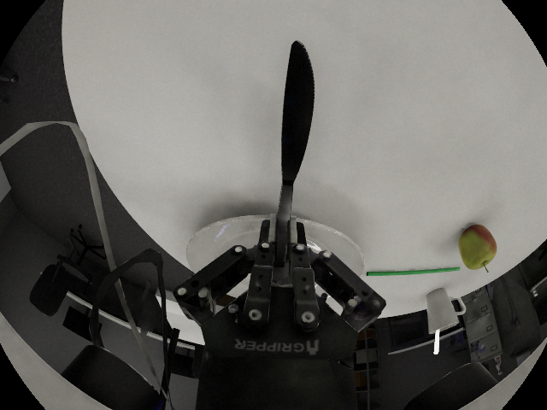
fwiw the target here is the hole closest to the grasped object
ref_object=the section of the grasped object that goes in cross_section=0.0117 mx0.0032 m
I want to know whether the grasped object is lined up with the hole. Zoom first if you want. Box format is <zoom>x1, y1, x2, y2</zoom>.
<zoom>210, 200, 310, 300</zoom>
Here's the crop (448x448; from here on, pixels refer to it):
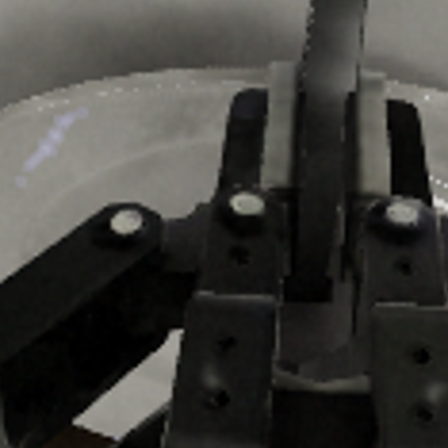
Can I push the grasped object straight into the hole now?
Yes. It's lined up and straight, so push it straight in.
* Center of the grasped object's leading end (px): (300, 286)
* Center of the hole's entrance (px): (300, 288)
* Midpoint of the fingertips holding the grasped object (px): (322, 103)
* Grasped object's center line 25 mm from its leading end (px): (307, 231)
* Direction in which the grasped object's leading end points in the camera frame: [-0.05, 0.71, 0.70]
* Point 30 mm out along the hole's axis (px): (311, 223)
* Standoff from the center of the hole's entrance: 2.1 mm
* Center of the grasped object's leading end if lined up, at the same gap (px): (300, 284)
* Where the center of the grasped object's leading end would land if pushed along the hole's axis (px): (299, 290)
